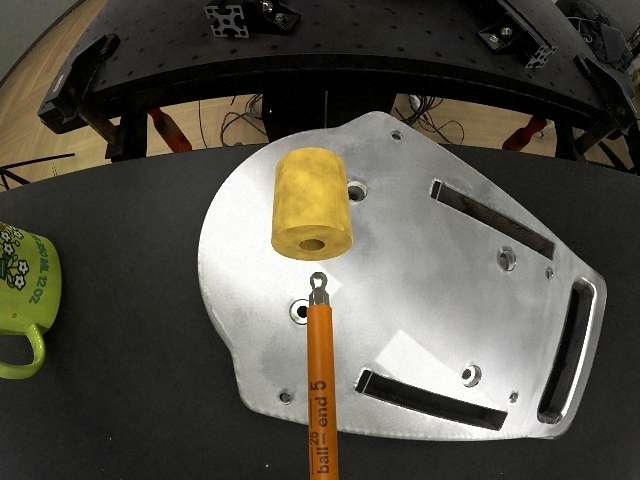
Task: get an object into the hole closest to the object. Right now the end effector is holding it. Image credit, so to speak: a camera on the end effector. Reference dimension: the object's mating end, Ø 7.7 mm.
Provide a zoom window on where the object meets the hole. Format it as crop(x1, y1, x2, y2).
crop(230, 210, 380, 360)
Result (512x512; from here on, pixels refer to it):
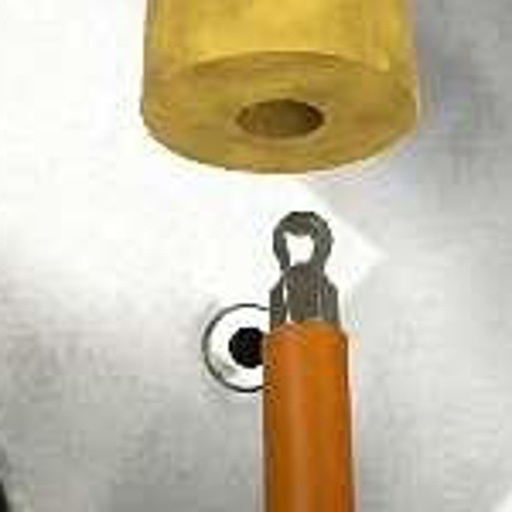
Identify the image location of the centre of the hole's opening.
(279, 120)
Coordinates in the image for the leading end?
(301, 218)
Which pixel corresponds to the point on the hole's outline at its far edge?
(280, 139)
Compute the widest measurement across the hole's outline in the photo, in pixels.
88 px
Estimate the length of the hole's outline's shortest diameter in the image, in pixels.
39 px
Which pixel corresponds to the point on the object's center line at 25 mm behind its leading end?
(309, 478)
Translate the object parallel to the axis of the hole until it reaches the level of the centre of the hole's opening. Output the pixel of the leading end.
(298, 121)
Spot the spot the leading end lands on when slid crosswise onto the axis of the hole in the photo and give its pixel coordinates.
(282, 217)
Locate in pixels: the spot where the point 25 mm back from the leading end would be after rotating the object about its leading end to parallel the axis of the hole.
(310, 482)
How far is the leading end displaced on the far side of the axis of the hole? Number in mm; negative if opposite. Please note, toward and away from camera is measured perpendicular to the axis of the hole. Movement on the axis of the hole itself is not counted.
+0.4
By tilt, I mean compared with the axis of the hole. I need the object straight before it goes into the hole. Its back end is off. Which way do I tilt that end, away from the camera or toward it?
Away from the camera.
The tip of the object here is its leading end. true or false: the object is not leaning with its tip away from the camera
false
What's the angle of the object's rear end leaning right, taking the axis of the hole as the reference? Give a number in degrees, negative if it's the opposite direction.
-0.2
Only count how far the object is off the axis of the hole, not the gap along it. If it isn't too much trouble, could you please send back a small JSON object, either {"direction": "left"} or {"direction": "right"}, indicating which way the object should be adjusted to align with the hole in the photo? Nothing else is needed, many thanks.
{"direction": "left"}
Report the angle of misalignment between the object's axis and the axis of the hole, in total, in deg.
4.9 degrees
